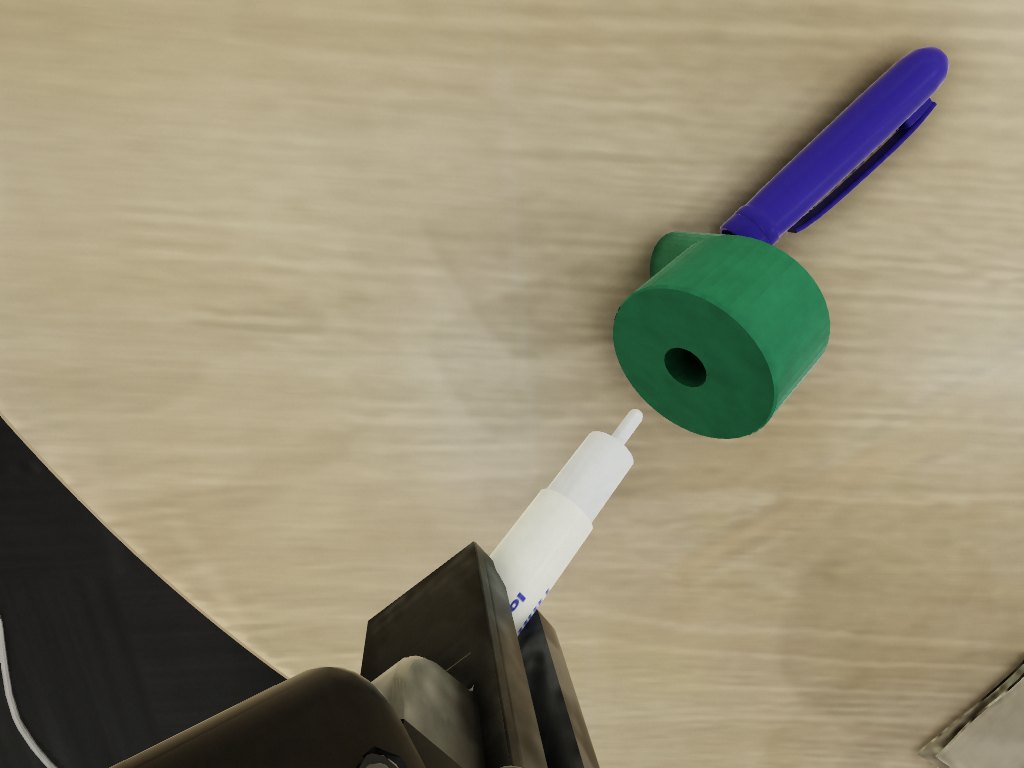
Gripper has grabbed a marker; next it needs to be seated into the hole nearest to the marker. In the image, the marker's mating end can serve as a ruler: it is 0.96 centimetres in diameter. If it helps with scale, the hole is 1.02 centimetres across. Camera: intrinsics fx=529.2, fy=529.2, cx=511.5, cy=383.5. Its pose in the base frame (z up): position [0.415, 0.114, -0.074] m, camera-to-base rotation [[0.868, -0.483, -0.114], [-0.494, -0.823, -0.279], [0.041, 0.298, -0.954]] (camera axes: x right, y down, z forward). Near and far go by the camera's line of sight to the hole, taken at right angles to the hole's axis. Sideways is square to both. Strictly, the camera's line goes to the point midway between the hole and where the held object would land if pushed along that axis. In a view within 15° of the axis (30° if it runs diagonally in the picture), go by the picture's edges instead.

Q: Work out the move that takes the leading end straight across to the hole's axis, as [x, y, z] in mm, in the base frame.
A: [-1.9, -2.3, -2.8]

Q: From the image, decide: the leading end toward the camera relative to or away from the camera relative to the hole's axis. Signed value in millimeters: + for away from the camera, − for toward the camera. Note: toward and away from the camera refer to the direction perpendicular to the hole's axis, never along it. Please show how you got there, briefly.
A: Leading end at [639, 411], hole at [684, 367]
Gap along the axis ≈ 18.9 mm
Pushed straight in, it lands at [693, 358]
Its miss has a component of 12.9 px toward the camera
Scale that way ≈ 3.16 px/mm
Offset = 12.9 / 3.16 = 4.1 mm
Answer: -4.1
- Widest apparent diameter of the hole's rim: 48 px
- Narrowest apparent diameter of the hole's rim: 31 px
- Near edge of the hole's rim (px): [696, 356]
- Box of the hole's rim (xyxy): [664, 347, 706, 387]
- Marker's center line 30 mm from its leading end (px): [549, 532]
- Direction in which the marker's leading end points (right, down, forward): [0.61, -0.66, 0.43]
